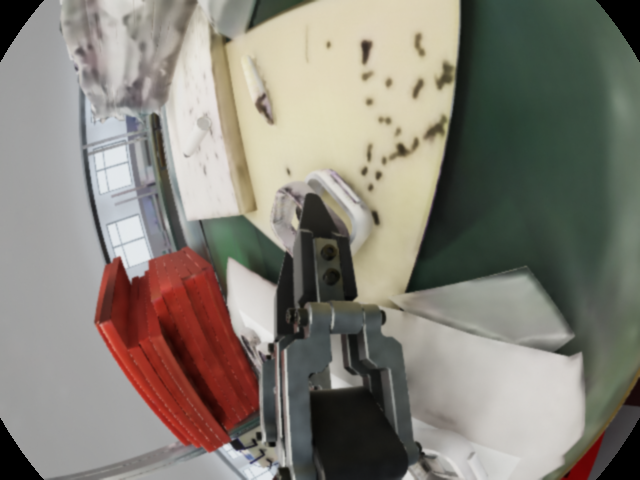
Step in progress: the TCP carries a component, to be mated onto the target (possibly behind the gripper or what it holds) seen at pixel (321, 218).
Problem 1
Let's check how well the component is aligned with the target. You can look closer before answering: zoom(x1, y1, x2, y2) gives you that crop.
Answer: zoom(220, 130, 400, 310)
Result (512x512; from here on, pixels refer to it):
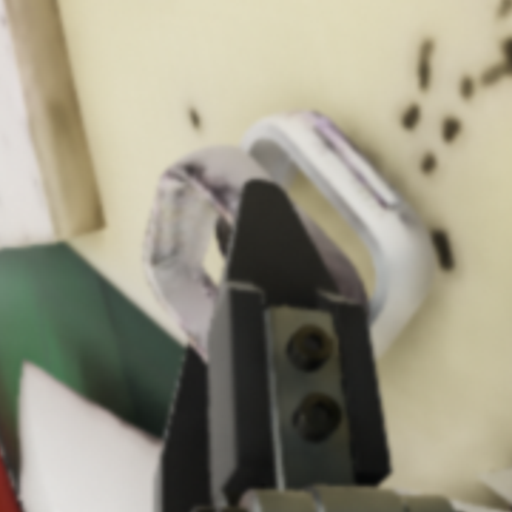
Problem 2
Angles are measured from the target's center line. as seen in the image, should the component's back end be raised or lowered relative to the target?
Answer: it should be raised.
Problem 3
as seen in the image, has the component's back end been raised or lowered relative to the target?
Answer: it's been lowered.
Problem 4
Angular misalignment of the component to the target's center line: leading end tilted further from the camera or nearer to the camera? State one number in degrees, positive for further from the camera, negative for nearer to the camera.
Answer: +2
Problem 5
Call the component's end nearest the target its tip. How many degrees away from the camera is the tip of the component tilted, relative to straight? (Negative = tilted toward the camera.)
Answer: 2°
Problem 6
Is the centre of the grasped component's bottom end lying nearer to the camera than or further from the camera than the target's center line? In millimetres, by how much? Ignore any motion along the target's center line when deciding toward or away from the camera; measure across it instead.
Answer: 4.3 mm further
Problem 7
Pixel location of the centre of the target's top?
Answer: [289, 252]
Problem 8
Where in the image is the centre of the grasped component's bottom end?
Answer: [263, 274]
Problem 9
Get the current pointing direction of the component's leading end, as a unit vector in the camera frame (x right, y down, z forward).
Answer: [0.71, -0.41, 0.58]
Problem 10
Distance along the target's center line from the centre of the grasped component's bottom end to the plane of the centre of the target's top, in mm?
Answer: 4.8 mm
